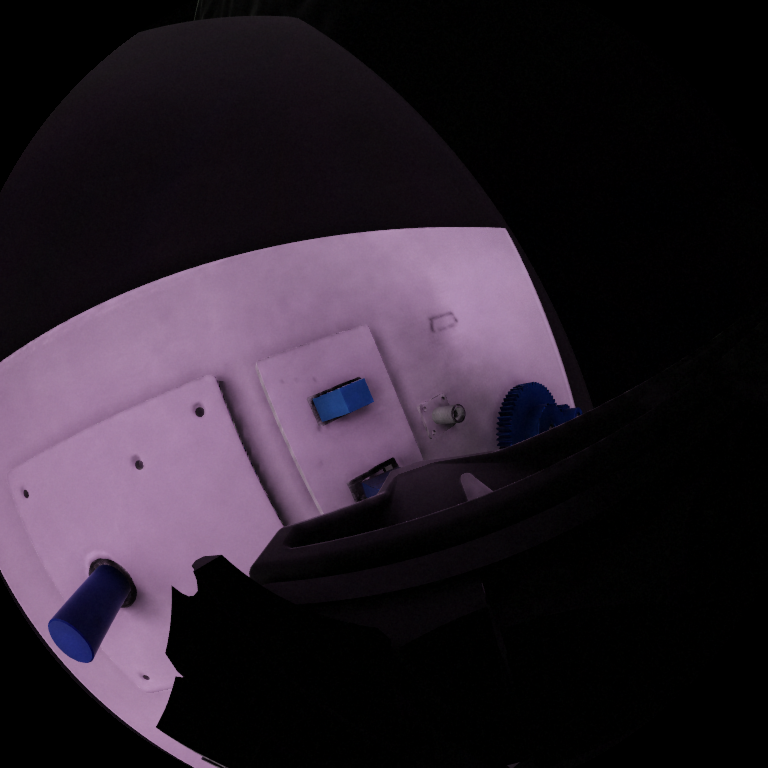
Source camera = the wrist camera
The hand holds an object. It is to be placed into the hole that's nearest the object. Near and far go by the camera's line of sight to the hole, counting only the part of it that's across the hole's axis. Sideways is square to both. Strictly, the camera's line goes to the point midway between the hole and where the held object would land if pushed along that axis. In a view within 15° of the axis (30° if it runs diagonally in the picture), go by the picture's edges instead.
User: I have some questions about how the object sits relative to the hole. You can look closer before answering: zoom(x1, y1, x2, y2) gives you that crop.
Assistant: zoom(340, 440, 440, 540)
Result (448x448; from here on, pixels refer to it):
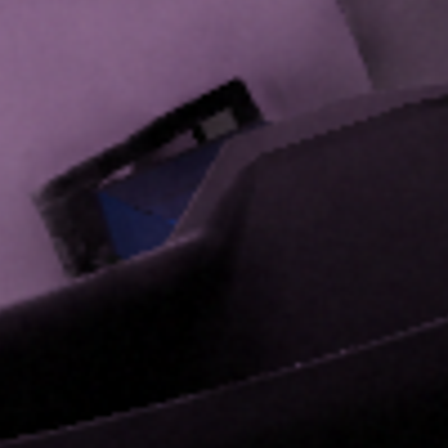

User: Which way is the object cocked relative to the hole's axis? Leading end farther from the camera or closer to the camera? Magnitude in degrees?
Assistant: 2.4° closer

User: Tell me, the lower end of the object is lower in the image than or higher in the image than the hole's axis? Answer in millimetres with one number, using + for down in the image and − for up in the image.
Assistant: -1
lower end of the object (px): (189, 200)
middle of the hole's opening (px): (171, 200)
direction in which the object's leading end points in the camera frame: [-0.49, 0.14, 0.86]
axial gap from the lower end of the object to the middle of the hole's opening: 3 mm
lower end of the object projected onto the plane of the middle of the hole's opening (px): (174, 195)
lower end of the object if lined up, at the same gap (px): (186, 205)
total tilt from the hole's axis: 2.4°
